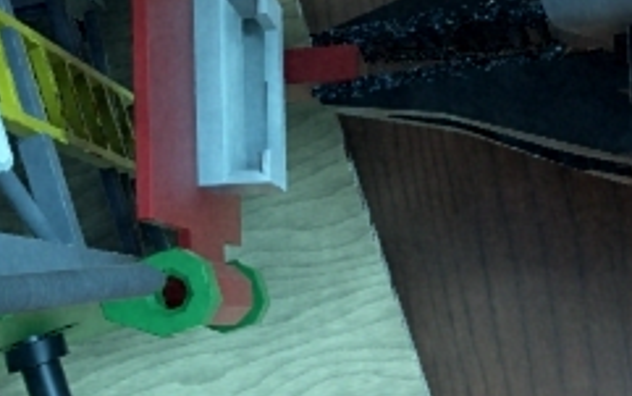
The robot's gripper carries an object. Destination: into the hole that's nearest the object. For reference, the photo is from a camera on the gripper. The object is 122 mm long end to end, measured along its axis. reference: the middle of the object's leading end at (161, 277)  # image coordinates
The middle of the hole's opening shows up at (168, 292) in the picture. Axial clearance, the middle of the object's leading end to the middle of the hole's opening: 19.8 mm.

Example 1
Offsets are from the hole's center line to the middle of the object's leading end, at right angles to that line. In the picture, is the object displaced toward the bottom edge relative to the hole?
No

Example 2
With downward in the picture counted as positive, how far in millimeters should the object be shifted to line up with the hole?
+2 mm

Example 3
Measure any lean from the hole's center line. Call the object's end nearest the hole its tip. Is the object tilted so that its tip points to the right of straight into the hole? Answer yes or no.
yes

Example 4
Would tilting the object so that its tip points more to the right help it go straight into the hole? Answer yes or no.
no

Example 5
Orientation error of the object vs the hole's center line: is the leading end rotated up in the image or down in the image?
up

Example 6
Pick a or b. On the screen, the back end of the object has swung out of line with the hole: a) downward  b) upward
a

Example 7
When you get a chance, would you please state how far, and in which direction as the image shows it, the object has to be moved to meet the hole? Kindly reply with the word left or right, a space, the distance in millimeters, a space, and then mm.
left 3 mm

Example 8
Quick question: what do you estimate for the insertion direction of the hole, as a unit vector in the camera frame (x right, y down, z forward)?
[0.24, 0.03, 0.97]

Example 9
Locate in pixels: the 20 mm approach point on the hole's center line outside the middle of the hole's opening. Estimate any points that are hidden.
(143, 290)

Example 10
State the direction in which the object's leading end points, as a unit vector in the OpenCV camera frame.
[0.52, -0.06, 0.85]

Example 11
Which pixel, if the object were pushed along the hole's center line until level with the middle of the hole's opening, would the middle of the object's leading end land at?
(185, 280)
